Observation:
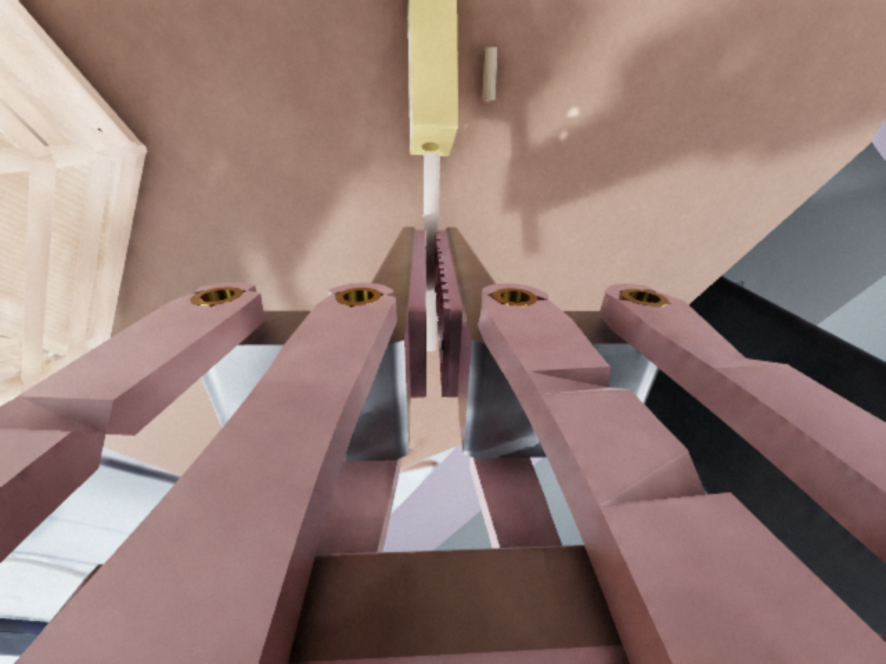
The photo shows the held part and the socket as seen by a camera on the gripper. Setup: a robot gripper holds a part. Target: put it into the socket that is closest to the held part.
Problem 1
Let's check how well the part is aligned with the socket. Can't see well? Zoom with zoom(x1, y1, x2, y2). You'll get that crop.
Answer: zoom(350, 100, 530, 280)
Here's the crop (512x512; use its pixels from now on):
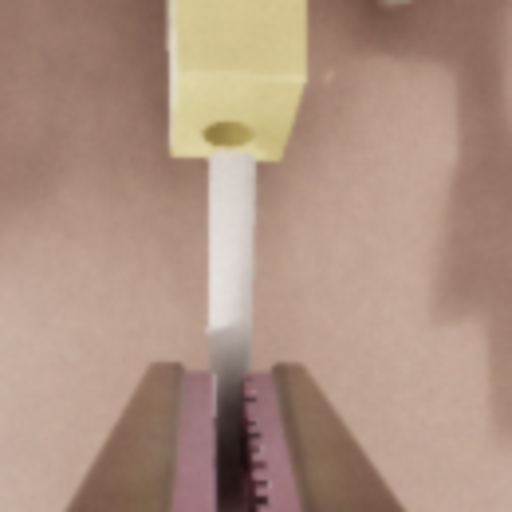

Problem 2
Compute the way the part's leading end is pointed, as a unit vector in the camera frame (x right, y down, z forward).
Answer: [0.02, -0.96, -0.29]

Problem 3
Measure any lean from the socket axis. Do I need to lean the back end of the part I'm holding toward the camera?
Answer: Yes.

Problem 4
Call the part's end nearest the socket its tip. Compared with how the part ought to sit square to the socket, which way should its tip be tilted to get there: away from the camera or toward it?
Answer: Away from the camera

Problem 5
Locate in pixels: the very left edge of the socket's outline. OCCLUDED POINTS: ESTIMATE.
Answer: [201, 134]

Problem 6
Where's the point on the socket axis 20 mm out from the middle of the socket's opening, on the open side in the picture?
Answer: [231, 322]

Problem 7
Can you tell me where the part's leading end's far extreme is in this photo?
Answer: [232, 161]

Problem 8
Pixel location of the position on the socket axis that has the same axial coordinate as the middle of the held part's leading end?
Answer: [229, 168]

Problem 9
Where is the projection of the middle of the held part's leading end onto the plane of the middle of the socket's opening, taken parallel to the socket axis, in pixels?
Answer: [231, 121]

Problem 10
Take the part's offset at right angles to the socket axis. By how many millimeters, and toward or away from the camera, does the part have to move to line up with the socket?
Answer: 2.8 mm away from the camera.

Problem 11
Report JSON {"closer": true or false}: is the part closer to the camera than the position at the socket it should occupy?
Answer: {"closer": true}

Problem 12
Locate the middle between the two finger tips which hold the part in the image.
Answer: [227, 462]

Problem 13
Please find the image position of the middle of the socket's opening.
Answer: [228, 134]

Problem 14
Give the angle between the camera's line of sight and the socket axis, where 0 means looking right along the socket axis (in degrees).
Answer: 65

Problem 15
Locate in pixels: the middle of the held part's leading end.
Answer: [232, 156]

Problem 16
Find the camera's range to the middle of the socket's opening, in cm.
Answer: 11.9 cm

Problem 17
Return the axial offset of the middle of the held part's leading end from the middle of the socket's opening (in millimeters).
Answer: 3.6
